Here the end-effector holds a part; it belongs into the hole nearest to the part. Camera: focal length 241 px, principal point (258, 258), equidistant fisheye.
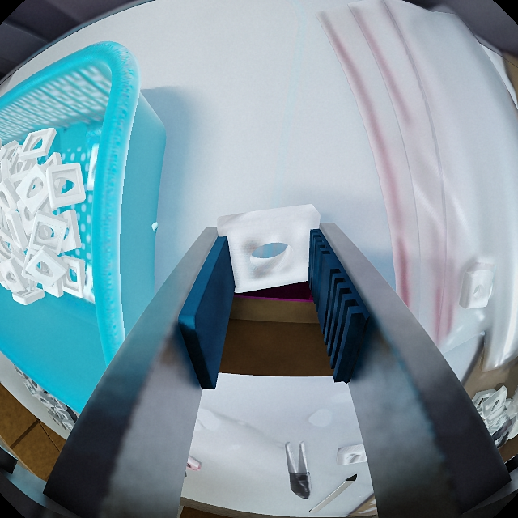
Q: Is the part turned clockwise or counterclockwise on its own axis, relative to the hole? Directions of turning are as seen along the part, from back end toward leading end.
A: Counterclockwise
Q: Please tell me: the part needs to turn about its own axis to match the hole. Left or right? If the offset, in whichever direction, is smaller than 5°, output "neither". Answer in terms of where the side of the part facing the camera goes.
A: Left
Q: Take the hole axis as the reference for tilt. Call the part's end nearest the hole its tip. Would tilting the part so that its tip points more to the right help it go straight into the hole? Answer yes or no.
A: no
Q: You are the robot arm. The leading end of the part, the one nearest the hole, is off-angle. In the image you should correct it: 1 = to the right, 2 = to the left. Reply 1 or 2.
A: 2
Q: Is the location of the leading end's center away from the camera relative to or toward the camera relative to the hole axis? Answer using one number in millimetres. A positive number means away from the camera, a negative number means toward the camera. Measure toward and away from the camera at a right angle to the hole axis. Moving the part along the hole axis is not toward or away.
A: -0.4
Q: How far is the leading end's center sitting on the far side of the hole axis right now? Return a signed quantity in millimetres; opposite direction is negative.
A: -0.4
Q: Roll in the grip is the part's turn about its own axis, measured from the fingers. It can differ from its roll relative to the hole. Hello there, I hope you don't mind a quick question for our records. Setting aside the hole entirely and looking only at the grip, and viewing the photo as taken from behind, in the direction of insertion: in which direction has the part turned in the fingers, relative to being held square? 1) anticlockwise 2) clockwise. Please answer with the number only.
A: 1
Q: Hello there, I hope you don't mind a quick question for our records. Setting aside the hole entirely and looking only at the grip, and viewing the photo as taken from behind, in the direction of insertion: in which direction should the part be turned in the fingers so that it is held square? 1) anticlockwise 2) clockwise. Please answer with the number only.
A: 2
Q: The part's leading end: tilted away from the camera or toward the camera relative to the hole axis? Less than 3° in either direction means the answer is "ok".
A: Away
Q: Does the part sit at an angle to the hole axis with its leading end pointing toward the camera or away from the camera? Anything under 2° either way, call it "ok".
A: Away
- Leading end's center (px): (271, 281)
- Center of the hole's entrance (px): (271, 287)
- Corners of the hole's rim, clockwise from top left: (225, 274), (314, 280), (319, 300), (221, 294)
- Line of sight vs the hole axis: 52°
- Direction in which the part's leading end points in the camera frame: [0.06, 0.78, 0.62]
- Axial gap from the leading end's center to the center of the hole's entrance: 3.0 mm
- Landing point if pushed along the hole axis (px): (270, 287)
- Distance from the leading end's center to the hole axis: 0.4 mm
